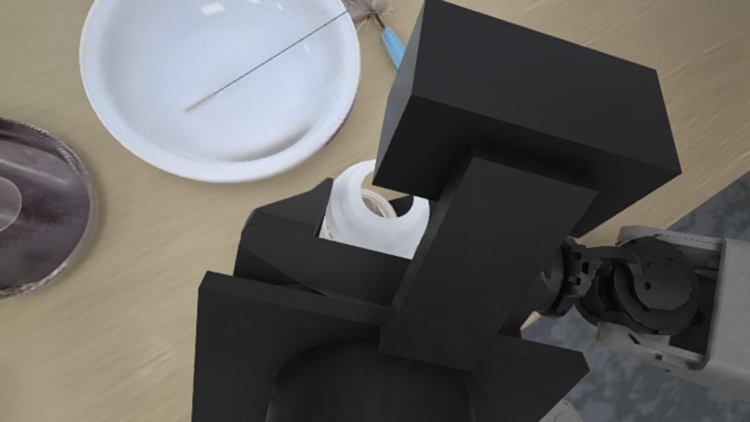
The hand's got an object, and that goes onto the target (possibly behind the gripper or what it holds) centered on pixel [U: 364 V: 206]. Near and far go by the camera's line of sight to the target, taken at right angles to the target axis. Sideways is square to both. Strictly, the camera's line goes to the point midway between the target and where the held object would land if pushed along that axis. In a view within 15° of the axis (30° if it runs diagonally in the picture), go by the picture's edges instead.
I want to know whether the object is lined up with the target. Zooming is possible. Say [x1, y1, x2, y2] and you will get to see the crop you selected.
[320, 120, 460, 260]
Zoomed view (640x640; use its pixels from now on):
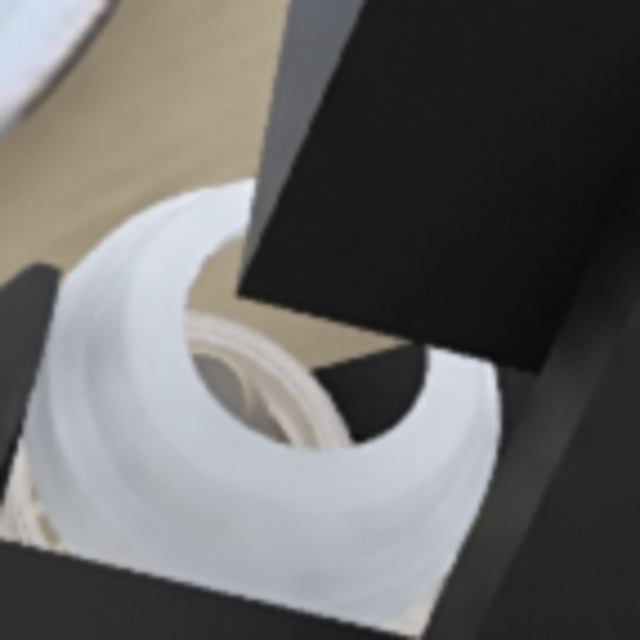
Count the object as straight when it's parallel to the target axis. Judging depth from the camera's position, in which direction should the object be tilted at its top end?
Toward the camera's position
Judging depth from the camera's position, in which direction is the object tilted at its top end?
Away from the camera's position
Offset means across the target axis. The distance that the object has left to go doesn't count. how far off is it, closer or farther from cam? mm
closer, 1.4 mm
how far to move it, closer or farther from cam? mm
farther, 1.4 mm
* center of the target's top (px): (203, 393)
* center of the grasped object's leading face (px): (257, 424)
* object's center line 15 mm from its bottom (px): (290, 367)
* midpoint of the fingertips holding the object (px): (281, 365)
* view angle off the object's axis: 27°
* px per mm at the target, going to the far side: 8.6
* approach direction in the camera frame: [-0.16, 0.24, 0.96]
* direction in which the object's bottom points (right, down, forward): [-0.22, 0.39, 0.89]
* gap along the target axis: 5.4 mm
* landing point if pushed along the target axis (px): (249, 436)
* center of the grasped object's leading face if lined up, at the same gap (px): (210, 381)
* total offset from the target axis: 7.0 mm
